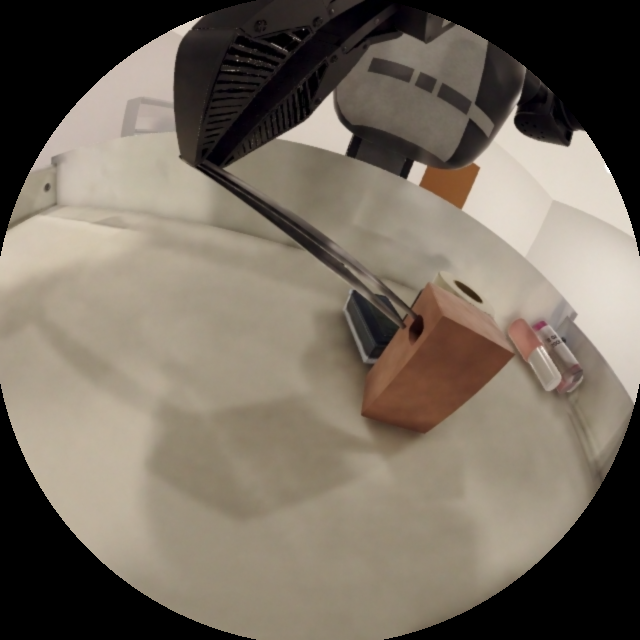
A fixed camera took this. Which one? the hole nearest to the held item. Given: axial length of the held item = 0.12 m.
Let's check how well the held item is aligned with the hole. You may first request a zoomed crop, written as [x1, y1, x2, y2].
[320, 250, 440, 370]
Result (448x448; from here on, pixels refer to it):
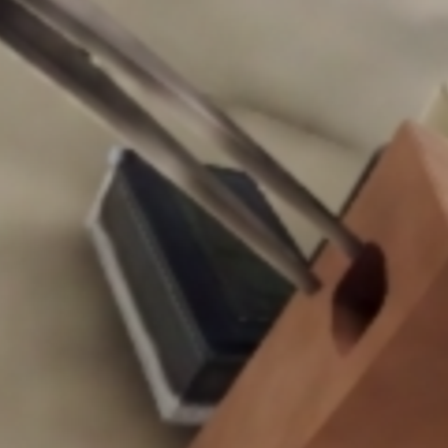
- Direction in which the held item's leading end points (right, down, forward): [0.78, 0.63, 0.06]
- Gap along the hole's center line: 2 mm
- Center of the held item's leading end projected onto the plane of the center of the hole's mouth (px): (359, 281)
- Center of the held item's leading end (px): (337, 272)
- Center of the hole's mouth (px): (357, 296)
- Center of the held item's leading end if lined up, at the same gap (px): (335, 287)
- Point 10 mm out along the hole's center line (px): (266, 257)

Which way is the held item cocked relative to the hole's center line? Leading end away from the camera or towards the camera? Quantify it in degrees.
Away, 1.8°
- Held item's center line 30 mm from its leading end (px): (98, 62)

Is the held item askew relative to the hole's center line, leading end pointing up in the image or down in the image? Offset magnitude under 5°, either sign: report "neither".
Down

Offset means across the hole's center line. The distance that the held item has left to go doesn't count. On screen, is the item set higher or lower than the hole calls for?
higher
